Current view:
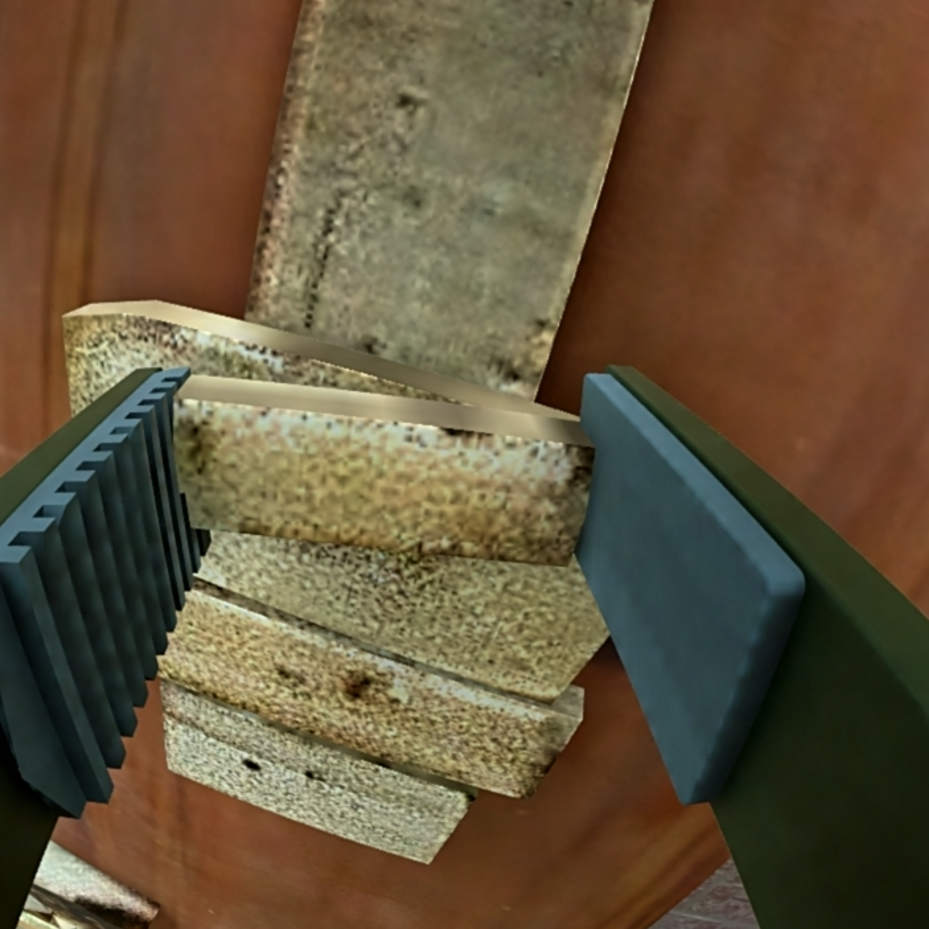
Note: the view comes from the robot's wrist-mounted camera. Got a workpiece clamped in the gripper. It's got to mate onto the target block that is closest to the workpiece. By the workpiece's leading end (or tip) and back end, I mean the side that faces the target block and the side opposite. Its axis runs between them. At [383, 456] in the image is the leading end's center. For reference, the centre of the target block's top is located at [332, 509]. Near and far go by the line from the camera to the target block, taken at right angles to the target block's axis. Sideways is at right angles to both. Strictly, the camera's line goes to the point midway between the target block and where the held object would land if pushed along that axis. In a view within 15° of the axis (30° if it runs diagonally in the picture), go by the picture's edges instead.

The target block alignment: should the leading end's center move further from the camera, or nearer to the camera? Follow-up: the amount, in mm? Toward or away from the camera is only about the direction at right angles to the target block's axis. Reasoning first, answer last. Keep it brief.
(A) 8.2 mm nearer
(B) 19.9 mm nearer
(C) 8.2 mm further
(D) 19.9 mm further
Leading end at [383, 456], target block at [332, 509]
Gap along the axis ≈ 12.8 mm
Pushed straight on, it lands at [406, 419]
Its miss has a component of 115.7 px nearer to the camera
Scale that way ≈ 5.81 px/mm
Offset = 115.7 / 5.81 = 19.9 mm
Final answer: D

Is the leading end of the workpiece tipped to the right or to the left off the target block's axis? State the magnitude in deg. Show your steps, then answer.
Leading end at [383, 456]
10 mm back along its center line: [384, 493]
If it were straight, that would be at [361, 493]
The difference has a component of 19.4 px to the right
At about 8.94 px/mm, that's 19.4 / 8.94 = 2.2 mm
Its back end leans asin(2.2 / 10) = 13° that way, so its leading end points to the left
Final answer: Left, 13°

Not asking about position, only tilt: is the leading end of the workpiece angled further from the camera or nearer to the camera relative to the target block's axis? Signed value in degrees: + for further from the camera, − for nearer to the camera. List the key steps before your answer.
Leading end at [383, 456]
10 mm back along its center line: [384, 493]
If it were straight, that would be at [361, 493]
The difference has a component of 10.5 px nearer to the camera
At about 7.59 px/mm, that's 10.5 / 7.59 = 1.4 mm
Its back end leans asin(1.4 / 10) = 8° that way, so its leading end points further from the camera
Final answer: 8
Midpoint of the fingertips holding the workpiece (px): [384, 457]
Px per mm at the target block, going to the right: 6.4
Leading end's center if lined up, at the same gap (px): [304, 553]
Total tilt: 15°
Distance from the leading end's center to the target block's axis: 20.0 mm
